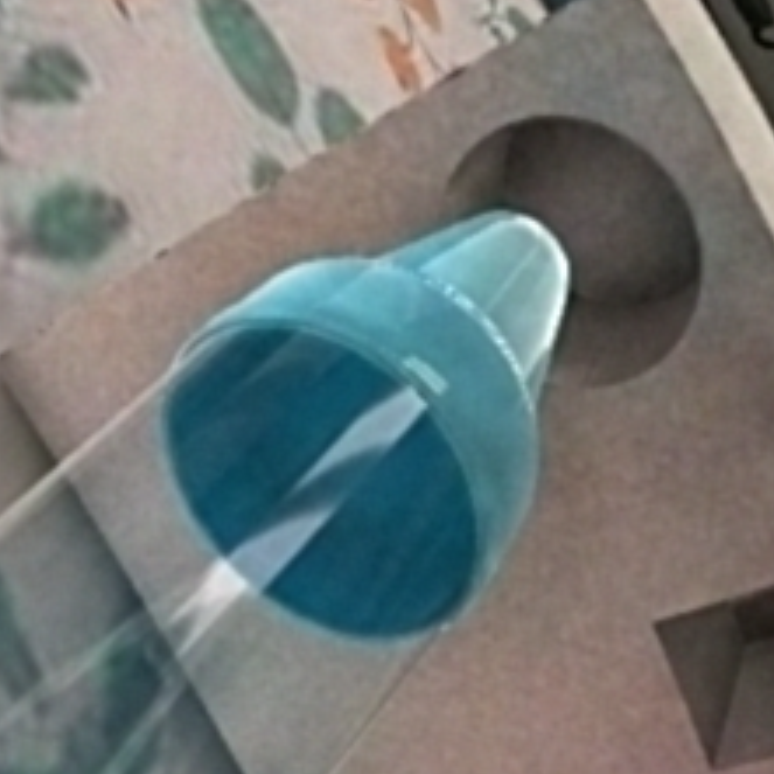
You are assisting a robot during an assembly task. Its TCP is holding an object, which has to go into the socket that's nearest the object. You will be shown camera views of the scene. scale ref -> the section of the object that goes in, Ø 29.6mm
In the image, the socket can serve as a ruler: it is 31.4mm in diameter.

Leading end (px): (515, 264)

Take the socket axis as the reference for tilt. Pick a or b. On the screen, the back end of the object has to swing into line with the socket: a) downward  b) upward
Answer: b
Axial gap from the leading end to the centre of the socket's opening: 13.4 mm

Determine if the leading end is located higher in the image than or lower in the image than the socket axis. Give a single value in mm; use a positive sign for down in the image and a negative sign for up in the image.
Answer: -1.2
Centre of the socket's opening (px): (567, 254)

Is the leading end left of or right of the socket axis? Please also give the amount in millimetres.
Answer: Left, 3.3 mm

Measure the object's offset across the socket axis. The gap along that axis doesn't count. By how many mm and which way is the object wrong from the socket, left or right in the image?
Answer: 3.3 mm left
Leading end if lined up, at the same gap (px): (542, 287)
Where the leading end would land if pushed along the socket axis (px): (542, 233)
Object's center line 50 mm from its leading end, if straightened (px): (356, 443)

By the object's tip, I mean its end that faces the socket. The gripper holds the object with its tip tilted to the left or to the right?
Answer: The tip is tilted to the right.
